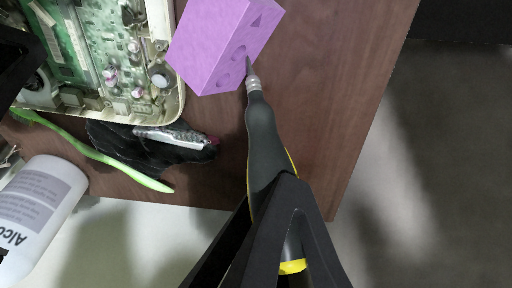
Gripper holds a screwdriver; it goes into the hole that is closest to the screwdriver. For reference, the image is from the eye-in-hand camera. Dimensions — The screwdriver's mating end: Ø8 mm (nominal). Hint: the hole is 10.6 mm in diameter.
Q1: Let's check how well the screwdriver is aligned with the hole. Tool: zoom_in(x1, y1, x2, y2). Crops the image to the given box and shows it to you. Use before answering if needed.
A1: zoom_in(220, 0, 320, 100)
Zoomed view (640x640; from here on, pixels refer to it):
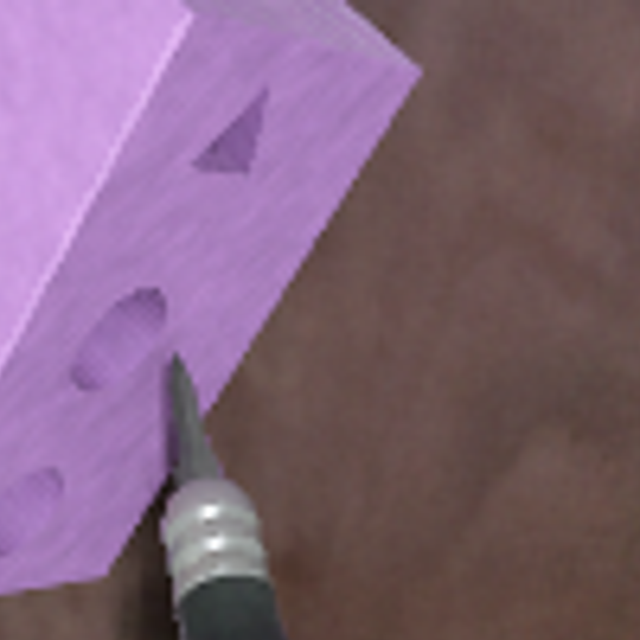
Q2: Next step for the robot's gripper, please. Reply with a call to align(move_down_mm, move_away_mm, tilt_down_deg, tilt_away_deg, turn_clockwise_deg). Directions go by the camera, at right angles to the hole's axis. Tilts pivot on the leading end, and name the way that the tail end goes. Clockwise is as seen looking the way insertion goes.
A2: align(2.5, -0.3, -26, 19, 0)
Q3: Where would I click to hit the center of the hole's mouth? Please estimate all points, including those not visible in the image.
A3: (120, 341)
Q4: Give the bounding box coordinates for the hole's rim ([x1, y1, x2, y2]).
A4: [72, 289, 167, 392]
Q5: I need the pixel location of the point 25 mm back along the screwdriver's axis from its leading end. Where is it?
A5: (225, 603)
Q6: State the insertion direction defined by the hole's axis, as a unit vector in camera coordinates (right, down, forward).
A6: [-0.66, -0.71, 0.23]
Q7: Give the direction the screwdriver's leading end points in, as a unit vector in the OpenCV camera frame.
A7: [-0.17, -0.90, 0.39]
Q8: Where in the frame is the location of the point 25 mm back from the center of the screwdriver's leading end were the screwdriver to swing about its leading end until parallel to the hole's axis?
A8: (377, 554)
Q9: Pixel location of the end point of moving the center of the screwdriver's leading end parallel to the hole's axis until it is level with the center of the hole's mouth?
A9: (140, 320)
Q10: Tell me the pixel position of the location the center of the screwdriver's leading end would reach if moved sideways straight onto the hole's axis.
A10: (155, 376)
